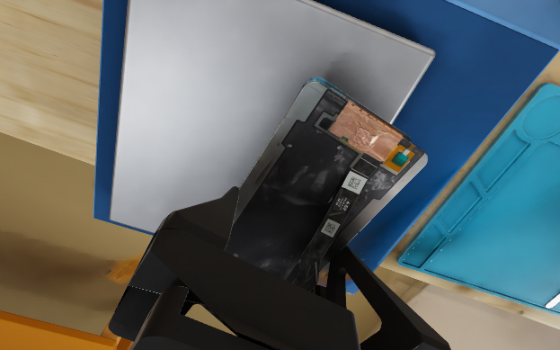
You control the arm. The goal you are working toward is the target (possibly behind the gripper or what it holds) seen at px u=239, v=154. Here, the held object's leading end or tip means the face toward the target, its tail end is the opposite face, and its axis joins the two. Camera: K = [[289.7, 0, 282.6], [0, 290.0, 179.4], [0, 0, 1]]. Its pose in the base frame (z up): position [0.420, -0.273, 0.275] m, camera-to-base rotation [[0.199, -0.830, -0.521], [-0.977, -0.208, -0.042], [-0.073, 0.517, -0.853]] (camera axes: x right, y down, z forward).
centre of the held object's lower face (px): (288, 224)
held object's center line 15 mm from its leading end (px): (287, 241)
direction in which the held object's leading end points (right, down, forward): [0.05, -0.50, 0.86]
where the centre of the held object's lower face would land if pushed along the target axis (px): (290, 197)
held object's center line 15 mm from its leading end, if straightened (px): (286, 241)

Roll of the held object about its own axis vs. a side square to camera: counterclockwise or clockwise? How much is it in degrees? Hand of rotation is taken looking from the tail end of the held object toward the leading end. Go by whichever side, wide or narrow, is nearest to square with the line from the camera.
clockwise, 29°

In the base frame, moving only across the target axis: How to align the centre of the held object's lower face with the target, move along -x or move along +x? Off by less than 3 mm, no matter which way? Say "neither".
+x

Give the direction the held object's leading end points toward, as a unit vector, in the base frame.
[-0.02, 0.02, -1.00]

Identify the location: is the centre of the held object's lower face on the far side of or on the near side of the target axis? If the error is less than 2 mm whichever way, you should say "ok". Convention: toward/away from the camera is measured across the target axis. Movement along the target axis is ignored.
far side

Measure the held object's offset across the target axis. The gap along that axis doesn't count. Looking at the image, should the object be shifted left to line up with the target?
Yes

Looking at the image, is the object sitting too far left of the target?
No

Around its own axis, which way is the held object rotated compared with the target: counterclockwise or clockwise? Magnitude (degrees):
clockwise, 10°

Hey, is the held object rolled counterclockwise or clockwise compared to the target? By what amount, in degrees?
clockwise, 10°

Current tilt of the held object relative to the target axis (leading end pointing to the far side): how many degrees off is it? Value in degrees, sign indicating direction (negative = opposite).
+1
